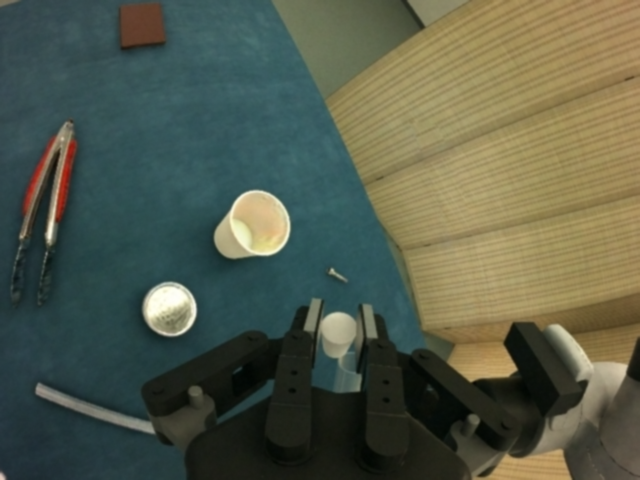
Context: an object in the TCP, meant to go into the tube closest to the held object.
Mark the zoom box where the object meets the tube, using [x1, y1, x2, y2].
[270, 310, 380, 420]
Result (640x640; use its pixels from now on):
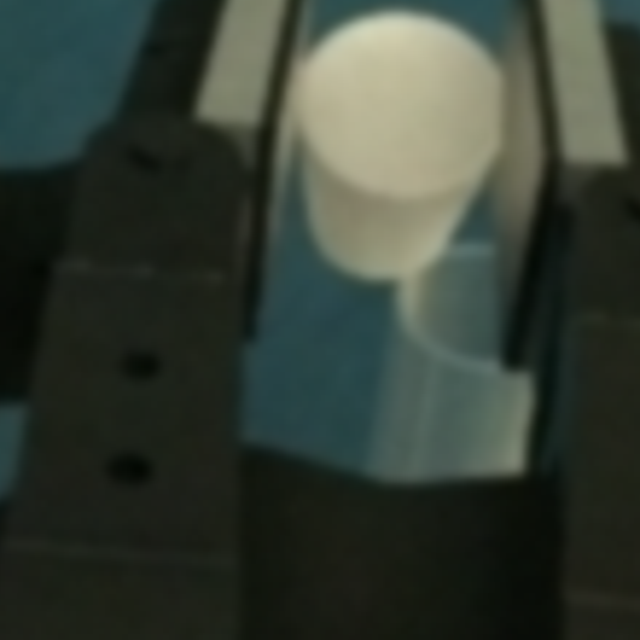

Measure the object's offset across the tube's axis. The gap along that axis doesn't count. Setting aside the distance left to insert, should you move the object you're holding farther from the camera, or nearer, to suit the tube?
Farther

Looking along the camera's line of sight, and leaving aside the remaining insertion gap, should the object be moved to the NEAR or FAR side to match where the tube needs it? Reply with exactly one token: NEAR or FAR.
FAR

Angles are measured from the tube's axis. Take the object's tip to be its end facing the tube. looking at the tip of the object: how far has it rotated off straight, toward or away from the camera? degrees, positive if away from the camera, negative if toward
+22°

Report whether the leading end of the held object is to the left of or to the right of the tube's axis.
left

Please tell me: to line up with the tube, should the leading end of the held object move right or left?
right

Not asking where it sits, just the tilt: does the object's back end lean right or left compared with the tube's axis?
right

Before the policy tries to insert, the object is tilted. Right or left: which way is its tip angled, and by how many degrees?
Left, 2 degrees
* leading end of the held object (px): [379, 219]
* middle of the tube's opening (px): [484, 301]
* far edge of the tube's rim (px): [492, 249]
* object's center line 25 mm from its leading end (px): [402, 106]
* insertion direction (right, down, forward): [-0.08, 0.93, 0.37]
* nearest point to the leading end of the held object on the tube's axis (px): [506, 196]
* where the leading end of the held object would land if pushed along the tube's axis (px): [363, 325]
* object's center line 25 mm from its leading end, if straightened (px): [406, 35]
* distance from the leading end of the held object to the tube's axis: 15.2 mm
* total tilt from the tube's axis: 22°
